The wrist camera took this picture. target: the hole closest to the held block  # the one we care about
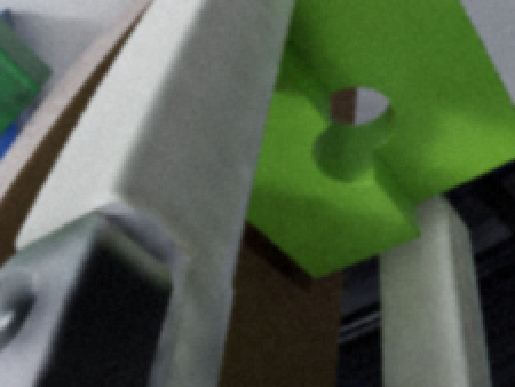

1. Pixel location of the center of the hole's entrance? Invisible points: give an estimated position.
(238, 199)
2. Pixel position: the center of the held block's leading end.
(242, 178)
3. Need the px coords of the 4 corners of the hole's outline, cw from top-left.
(164, 91), (317, 234), (310, 295), (132, 149)
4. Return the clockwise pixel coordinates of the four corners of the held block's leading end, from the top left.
(164, 62), (316, 219), (315, 279), (138, 118)
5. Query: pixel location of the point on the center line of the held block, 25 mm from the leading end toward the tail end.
(335, 132)
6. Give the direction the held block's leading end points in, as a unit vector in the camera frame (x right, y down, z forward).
[-0.85, 0.44, 0.28]
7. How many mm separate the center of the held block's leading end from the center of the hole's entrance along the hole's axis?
10.8 mm
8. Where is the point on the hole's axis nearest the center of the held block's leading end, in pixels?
(269, 183)
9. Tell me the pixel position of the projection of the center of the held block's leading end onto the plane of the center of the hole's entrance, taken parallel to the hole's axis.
(210, 196)
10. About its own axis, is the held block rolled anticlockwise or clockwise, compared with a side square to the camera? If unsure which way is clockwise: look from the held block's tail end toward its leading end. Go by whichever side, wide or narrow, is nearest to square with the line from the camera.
anticlockwise
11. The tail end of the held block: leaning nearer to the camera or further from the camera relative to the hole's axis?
further
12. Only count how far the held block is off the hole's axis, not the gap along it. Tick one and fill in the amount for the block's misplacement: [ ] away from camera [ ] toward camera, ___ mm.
Toward camera, 8.9 mm
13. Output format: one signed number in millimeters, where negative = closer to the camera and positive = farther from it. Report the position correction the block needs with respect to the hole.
8.9
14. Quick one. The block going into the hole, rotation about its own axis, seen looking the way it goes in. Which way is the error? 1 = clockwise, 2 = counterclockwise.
2
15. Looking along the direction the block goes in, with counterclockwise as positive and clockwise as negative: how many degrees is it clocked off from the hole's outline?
3°
